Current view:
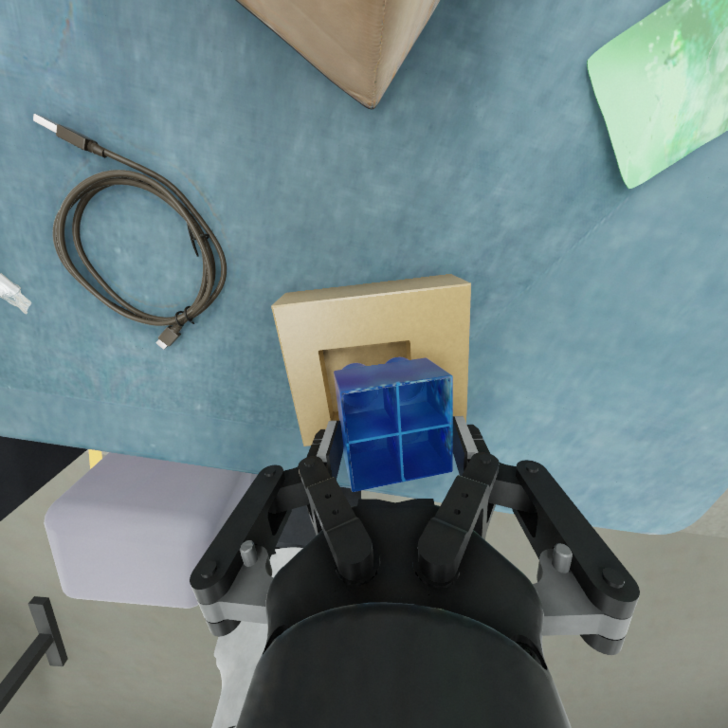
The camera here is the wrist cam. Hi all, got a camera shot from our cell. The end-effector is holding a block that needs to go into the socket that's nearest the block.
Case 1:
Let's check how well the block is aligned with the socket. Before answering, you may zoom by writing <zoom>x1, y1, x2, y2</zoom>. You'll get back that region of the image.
<zoom>280, 320, 460, 500</zoom>
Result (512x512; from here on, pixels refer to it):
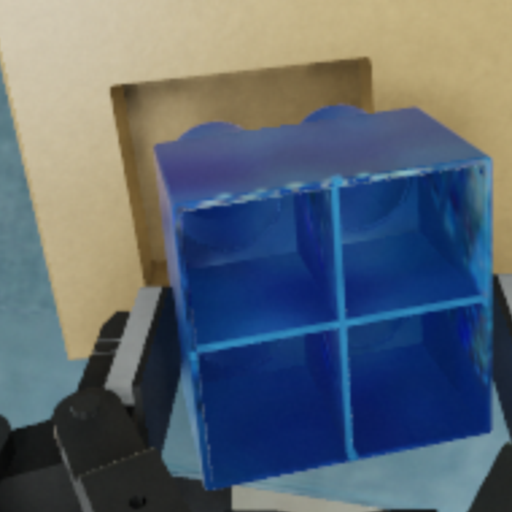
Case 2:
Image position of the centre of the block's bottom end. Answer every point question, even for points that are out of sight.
[278, 217]
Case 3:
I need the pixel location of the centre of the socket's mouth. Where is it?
[252, 188]
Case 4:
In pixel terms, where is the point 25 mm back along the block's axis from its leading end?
[302, 257]
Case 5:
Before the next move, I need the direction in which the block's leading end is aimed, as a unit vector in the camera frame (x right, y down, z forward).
[-0.18, -0.28, 0.94]
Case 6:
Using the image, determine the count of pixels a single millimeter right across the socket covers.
3.7
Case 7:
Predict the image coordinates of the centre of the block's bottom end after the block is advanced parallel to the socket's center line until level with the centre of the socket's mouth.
[276, 204]
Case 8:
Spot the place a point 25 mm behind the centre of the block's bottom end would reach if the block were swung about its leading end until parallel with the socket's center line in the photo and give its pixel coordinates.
[285, 269]
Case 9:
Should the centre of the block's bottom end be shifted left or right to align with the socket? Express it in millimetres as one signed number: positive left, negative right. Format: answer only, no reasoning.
6
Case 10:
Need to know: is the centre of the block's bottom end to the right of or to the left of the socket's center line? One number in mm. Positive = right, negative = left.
6
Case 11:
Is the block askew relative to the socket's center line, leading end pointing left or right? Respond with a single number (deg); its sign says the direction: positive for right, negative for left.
-10
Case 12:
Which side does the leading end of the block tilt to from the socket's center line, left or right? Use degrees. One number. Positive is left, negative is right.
10
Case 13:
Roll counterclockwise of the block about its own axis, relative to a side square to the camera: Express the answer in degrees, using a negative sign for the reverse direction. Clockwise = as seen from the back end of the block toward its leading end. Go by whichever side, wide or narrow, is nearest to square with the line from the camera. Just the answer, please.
-24
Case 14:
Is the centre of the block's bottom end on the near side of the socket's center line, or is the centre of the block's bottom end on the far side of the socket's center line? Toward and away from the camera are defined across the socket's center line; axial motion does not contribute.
far side
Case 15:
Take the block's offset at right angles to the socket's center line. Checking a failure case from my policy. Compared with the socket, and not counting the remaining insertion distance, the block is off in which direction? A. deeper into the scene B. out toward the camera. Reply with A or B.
A
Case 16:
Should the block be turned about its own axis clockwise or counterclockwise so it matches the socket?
counterclockwise
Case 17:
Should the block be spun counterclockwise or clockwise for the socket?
Counterclockwise
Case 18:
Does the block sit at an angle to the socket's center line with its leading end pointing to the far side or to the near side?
far side
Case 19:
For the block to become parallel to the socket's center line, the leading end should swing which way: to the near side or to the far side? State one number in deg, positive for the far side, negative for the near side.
-6
